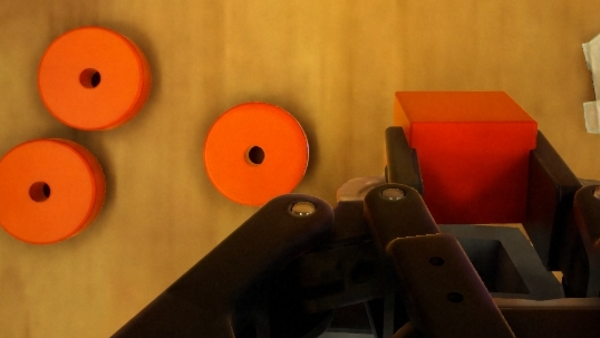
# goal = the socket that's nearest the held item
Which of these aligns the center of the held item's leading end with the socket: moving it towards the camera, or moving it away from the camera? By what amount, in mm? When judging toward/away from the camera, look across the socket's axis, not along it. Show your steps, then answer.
Leading end at (456, 199), socket at (451, 260)
Gap along the axis ≈ 15.4 mm
Pushed straight in, it lands at (450, 250)
Its miss has a component of 10.3 px away from the camera
Scale that way ≈ 1.37 px/mm
Offset = 10.3 / 1.37 = 7.5 mm
So: Towards, 7.5 mm
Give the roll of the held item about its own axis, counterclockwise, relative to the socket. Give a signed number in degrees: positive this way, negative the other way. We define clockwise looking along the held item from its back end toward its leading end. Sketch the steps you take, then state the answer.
Across its leading end, its midline runs from (397, 200) to (514, 198)
Matched to the socket, that would run from (397, 199) to (514, 199)
So it's rolled about 2° counterclockwise
So: 2
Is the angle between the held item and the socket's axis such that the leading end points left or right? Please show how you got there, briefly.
Leading end at (456, 199)
20 mm back along its center line: (459, 133)
If it were straight, that would be at (463, 131)
The difference has a component of 3.3 px left
At about 3.63 px/mm, that's 3.3 / 3.63 = 0.9 mm
Its back end leans asin(0.9 / 20) = 3° that way, so its leading end points right
So: Right
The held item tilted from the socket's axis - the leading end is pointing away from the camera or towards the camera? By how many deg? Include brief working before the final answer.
If it were straight, the held item would be seen about 73° from end-on
It's seen about 66° from end-on
Its back end leans 73 - 66 = 7° towards the camera, so its leading end points away from the camera
So: Away, 7 deg
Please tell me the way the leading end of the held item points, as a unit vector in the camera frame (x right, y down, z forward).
[-0.01, 0.96, 0.27]
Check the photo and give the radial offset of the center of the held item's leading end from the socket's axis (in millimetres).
7.5 mm
